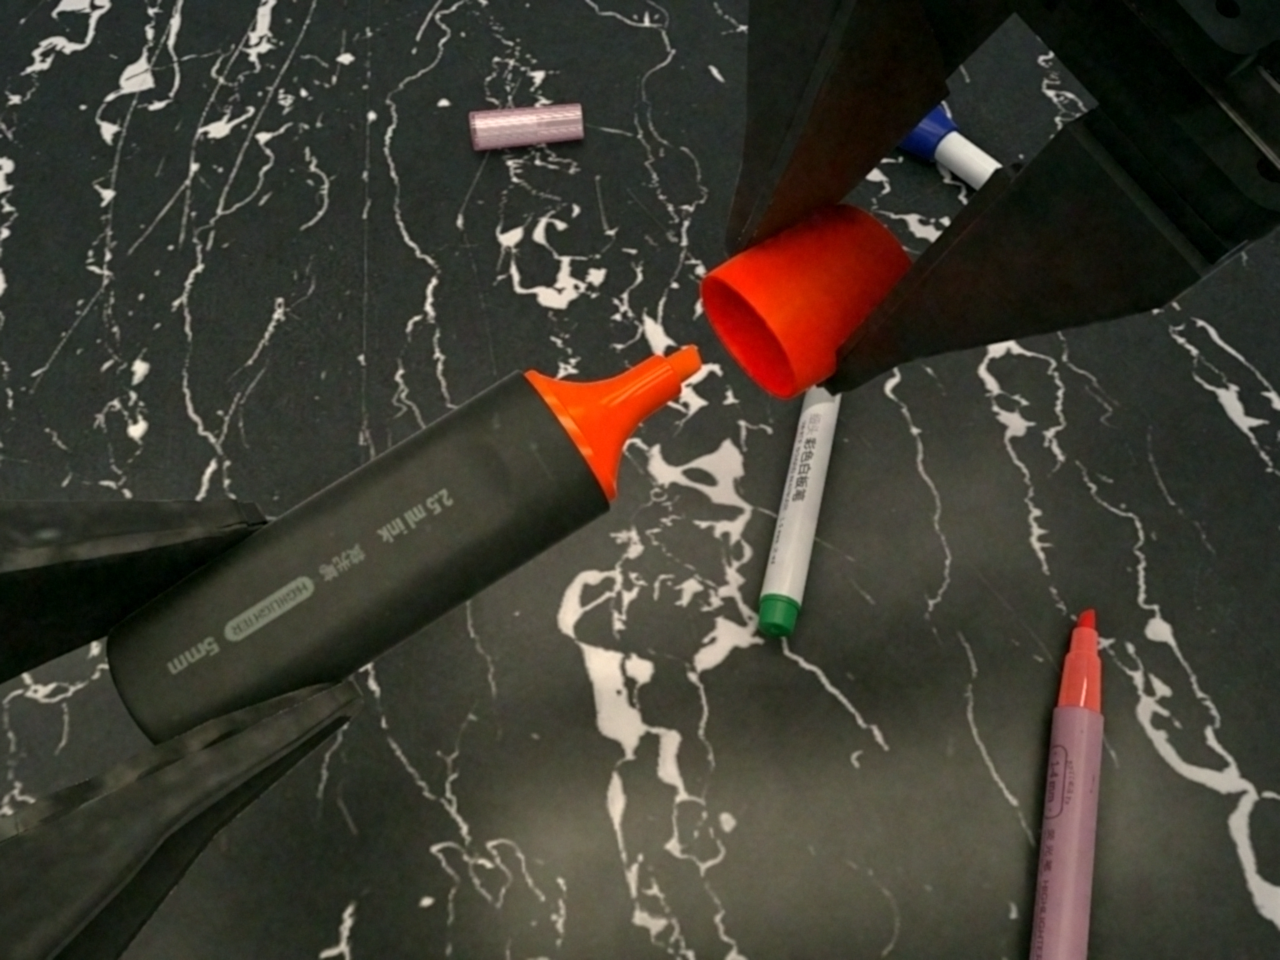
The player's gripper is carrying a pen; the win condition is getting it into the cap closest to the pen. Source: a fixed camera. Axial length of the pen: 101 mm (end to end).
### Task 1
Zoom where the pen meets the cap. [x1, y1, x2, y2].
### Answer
[560, 190, 870, 500]
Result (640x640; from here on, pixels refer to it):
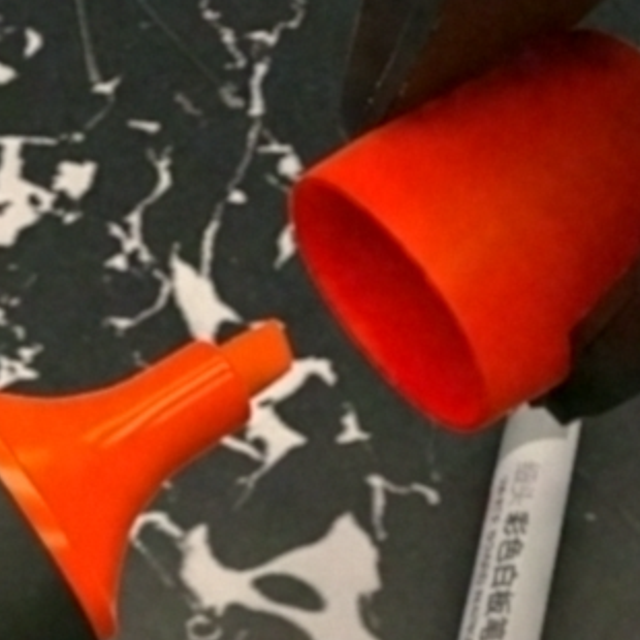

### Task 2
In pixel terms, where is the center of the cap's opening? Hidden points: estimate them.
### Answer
[385, 304]

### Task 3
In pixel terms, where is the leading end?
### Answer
[290, 338]

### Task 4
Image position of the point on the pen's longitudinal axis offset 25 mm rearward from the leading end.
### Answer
[31, 501]

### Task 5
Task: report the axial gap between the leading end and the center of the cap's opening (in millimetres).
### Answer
11.2 mm

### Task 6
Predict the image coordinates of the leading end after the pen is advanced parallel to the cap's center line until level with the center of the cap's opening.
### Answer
[396, 275]

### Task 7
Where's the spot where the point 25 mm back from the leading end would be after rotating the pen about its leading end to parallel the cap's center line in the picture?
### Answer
[36, 491]

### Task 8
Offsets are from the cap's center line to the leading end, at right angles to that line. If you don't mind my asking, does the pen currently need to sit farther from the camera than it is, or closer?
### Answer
farther

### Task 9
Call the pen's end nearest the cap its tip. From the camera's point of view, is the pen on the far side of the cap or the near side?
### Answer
The near side

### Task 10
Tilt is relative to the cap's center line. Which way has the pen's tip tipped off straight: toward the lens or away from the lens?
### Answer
Toward the lens, by 7°.

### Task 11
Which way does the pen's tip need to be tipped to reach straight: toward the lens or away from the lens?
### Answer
Away from the lens, by 7°.

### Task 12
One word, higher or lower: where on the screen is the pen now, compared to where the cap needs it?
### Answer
higher

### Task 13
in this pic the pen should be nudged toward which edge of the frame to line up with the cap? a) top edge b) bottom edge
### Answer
b

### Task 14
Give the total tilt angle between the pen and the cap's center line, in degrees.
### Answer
7°
